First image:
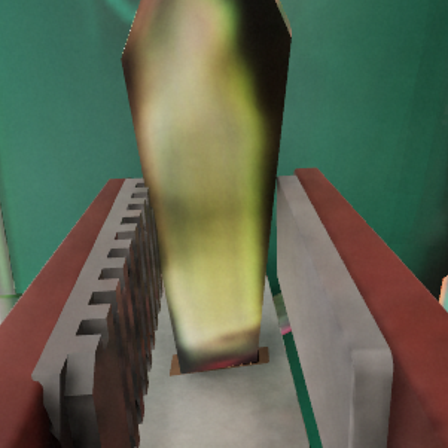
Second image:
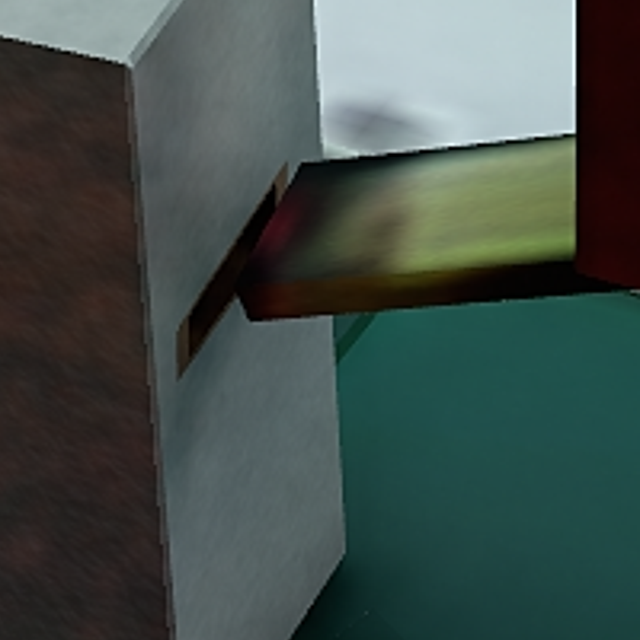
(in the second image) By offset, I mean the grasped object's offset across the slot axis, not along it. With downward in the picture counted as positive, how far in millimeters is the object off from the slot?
-3 mm
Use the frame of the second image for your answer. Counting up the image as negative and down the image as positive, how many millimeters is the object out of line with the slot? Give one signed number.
-3 mm
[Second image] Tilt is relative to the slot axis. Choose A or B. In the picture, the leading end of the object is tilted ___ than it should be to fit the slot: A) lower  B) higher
A
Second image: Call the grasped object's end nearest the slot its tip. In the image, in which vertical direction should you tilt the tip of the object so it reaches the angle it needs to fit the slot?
Up
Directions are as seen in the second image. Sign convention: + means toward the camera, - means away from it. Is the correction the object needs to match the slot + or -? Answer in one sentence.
The correction is -.
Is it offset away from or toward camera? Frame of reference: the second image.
Toward
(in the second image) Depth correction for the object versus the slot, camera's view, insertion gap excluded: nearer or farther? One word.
farther
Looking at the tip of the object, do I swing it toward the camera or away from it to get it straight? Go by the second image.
Toward
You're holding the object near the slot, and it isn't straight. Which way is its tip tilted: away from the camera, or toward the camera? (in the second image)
away
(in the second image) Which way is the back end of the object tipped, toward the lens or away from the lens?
Toward the lens
